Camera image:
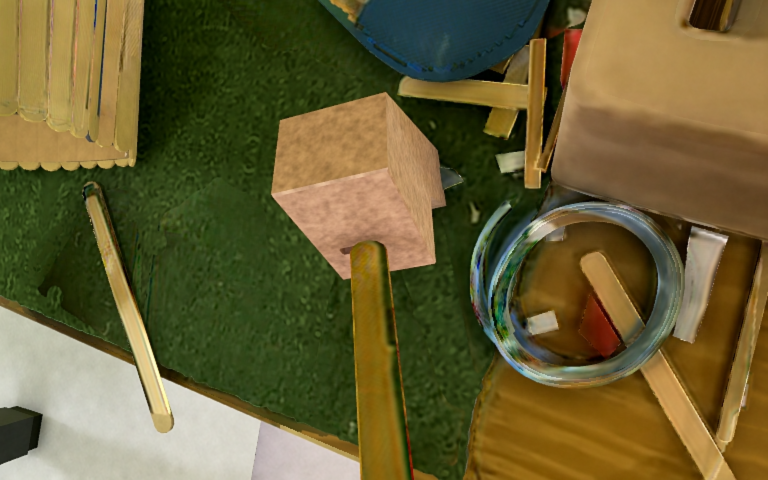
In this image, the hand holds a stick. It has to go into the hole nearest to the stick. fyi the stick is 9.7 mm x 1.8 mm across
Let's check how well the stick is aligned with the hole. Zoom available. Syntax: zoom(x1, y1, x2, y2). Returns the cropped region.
zoom(260, 160, 480, 380)
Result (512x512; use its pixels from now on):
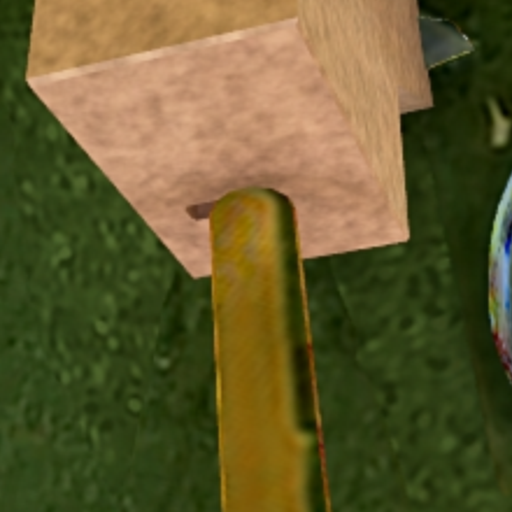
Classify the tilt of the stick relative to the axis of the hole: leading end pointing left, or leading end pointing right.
left
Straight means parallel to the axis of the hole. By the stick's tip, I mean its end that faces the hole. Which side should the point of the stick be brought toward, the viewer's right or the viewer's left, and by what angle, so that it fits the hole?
The viewer's right, 3°
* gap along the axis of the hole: 0.3 cm
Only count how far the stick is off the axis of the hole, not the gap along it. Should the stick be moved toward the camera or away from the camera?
away from the camera
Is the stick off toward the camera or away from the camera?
toward the camera
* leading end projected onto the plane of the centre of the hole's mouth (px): (250, 170)
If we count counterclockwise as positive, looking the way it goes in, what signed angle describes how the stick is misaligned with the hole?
-17°
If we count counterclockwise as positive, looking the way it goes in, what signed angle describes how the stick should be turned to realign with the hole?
17°
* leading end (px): (250, 189)
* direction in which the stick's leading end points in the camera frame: [-0.08, -0.70, 0.71]
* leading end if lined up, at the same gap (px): (231, 224)
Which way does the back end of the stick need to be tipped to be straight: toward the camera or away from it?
The back end needs to be tipped away from the camera.
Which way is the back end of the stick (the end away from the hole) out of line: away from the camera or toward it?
Toward it
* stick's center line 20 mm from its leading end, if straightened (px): (250, 350)
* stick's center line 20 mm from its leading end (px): (262, 327)
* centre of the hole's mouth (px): (232, 205)
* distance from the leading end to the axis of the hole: 0.8 cm
